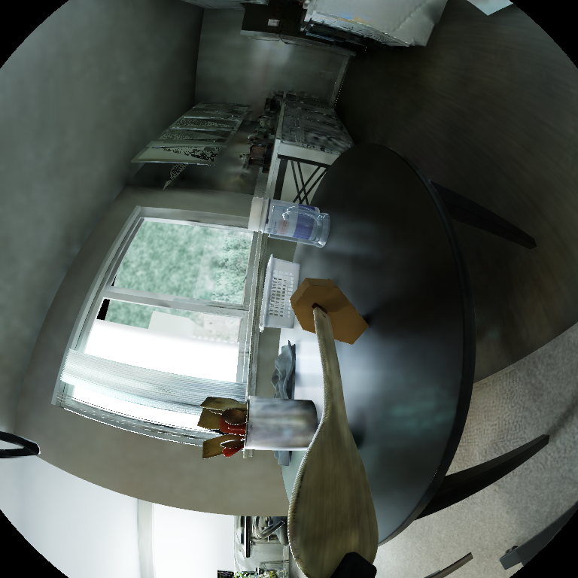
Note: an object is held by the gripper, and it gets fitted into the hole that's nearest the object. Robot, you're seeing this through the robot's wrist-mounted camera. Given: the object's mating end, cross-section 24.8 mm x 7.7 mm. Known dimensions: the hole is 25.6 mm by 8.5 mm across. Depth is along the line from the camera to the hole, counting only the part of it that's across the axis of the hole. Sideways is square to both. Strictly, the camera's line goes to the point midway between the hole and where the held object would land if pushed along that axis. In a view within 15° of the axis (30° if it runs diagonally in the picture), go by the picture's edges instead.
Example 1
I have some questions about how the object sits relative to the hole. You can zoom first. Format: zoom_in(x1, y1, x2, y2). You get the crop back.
zoom_in(260, 280, 360, 380)
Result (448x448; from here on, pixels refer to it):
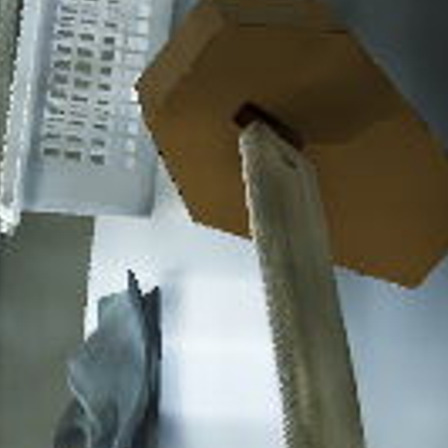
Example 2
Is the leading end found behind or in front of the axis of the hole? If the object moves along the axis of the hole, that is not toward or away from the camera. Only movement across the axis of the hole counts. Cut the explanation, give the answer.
behind
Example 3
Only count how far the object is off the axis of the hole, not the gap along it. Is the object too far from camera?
Yes
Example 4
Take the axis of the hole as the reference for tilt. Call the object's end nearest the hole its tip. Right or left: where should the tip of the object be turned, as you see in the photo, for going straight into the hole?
left
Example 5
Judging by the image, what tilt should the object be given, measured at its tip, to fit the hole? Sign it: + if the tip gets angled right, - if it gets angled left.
-8°
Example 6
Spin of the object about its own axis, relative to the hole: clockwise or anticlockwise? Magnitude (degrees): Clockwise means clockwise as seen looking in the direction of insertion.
clockwise, 2 deg
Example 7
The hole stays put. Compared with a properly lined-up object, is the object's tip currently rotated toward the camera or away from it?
The tip is rotated 8° away from the camera.
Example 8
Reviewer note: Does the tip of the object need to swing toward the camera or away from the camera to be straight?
The tip needs to swing 8° toward the camera.
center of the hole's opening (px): [270, 130]
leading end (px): [276, 148]
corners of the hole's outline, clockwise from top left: [247, 98], [309, 140], [292, 160], [229, 120]
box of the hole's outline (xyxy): [229, 98, 309, 160]
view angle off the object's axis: 24 deg
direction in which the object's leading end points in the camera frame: [0.07, -0.31, 0.95]
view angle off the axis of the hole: 29 deg
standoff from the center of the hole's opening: 8 mm
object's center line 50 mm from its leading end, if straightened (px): [318, 232]
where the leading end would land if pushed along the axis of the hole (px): [270, 136]
